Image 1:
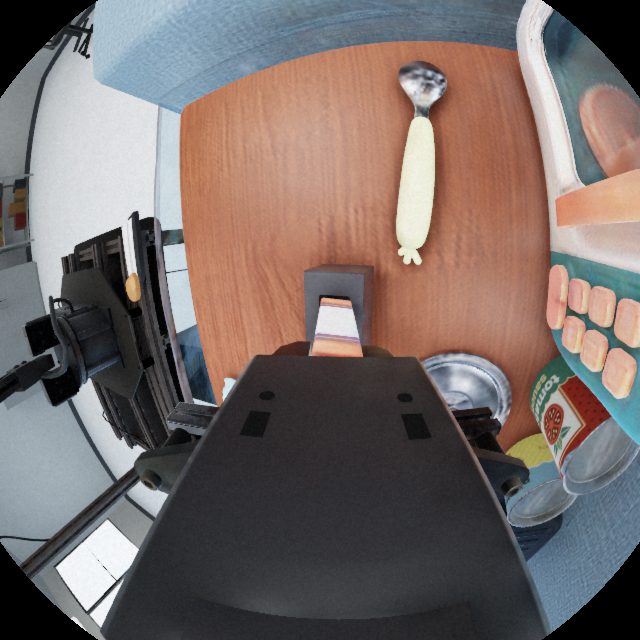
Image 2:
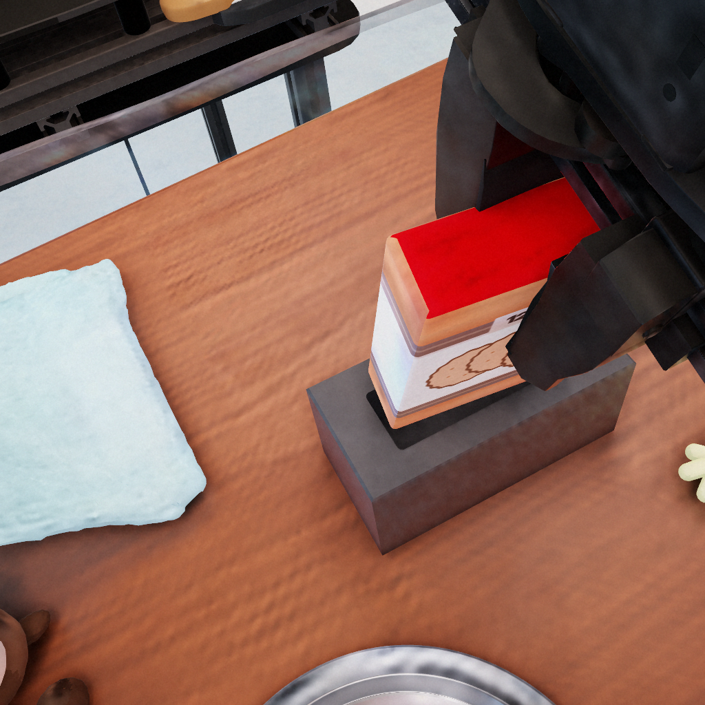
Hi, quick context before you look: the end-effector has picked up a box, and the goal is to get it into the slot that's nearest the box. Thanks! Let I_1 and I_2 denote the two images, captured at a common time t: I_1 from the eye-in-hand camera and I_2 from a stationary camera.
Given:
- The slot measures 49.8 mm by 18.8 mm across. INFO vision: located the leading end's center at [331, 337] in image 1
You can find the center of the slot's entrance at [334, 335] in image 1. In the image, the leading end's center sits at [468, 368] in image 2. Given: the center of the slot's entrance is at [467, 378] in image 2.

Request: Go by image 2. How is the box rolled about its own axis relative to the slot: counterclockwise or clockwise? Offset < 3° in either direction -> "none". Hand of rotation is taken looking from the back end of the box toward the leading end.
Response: clockwise
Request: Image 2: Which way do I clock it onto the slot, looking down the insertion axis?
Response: Counterclockwise
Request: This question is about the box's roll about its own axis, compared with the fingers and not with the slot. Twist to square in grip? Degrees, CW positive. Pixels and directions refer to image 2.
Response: -6°
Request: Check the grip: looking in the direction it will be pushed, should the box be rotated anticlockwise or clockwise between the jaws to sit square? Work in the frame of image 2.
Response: It should be rotated anticlockwise between the jaws.
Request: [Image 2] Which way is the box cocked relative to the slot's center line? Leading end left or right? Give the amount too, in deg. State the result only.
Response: left, 9°
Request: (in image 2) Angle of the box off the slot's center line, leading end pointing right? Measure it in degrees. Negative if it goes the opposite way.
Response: -9
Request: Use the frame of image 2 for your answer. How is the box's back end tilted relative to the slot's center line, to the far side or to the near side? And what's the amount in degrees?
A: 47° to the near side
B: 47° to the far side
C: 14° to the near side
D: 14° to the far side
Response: C
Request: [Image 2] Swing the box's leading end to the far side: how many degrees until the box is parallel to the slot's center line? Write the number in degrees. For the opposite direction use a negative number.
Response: -14
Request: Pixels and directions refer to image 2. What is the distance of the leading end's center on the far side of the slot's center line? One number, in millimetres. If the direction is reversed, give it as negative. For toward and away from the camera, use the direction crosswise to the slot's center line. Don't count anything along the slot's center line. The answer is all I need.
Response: +0.5
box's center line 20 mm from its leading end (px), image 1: [331, 352]
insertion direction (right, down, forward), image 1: [0.34, -0.31, 0.89]
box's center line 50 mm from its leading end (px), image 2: [509, 285]
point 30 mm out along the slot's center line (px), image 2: [469, 306]
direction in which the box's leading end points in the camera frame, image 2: [-0.02, 0.33, 0.94]
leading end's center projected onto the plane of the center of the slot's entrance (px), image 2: [467, 377]
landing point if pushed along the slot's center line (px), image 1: [333, 335]
